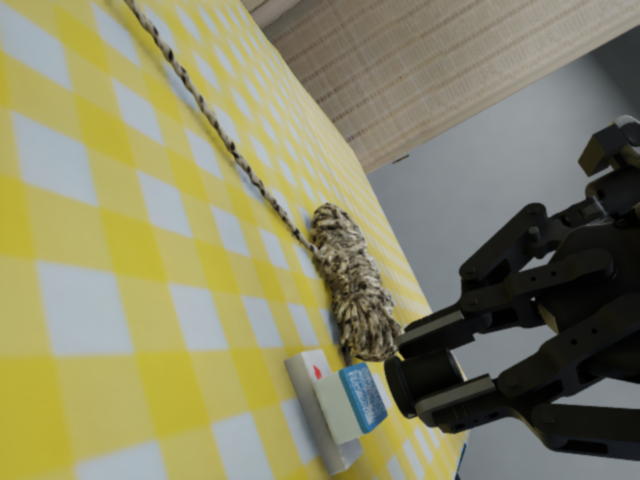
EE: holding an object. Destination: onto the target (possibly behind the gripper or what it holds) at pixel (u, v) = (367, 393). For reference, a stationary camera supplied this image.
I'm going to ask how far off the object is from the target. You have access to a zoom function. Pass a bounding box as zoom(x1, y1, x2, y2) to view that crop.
zoom(300, 300, 480, 480)
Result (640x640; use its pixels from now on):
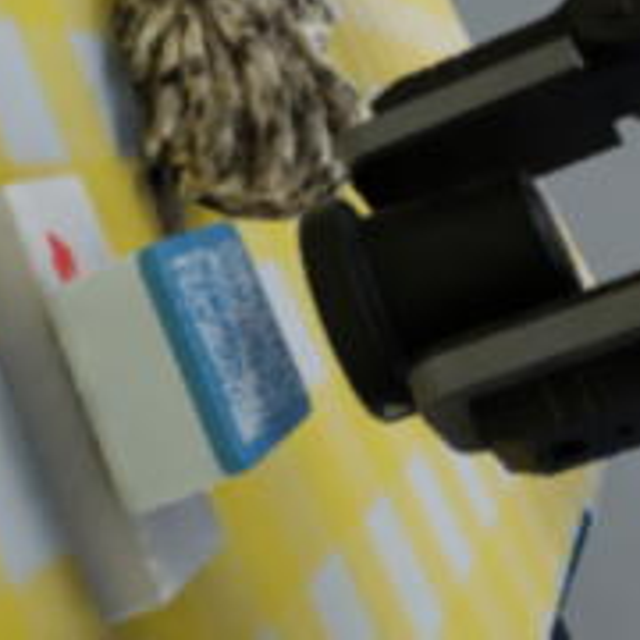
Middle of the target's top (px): (241, 331)
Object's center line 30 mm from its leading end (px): (537, 243)
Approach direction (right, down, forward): [-0.86, 0.46, 0.24]
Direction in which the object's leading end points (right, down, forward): [-0.88, 0.42, 0.23]
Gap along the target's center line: 13 mm
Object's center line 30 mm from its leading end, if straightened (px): (533, 235)
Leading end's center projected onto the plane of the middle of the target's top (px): (260, 350)

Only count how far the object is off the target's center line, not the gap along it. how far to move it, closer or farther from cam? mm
closer, 6 mm

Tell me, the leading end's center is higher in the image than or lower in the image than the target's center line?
Lower

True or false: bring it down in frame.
False

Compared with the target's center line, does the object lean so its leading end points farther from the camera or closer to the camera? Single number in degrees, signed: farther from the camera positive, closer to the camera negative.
-1.3

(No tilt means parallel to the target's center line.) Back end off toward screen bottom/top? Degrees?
Toward screen bottom, 2.1°

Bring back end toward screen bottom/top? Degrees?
Toward screen top, 2.1°
